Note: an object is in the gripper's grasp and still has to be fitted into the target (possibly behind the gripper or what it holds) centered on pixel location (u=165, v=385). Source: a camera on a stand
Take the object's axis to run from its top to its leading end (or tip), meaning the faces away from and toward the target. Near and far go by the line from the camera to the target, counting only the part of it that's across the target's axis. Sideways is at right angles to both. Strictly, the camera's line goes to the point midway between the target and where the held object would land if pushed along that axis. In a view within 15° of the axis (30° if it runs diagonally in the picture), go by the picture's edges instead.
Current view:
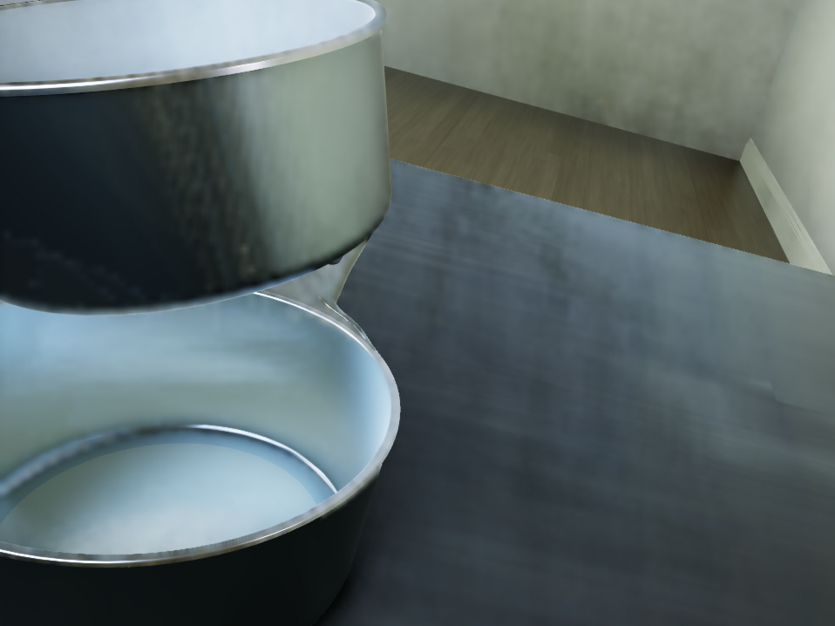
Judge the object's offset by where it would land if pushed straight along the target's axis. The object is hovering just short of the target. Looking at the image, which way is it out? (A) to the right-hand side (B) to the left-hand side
A
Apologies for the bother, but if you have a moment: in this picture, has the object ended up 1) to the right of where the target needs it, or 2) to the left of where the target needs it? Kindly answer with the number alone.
1
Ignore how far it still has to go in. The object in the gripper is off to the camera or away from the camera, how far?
To the camera, 2 mm.
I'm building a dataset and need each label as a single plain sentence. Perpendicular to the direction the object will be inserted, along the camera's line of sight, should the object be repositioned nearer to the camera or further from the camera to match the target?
It should be repositioned further from the camera.
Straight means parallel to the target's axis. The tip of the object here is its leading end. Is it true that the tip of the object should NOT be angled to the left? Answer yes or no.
no
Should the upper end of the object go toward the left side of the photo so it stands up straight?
No
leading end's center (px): [197, 224]
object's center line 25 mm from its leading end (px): [139, 30]
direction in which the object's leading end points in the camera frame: [0.02, 0.83, 0.55]
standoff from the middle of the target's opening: 29 mm
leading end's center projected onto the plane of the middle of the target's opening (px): [196, 391]
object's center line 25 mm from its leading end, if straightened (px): [197, 35]
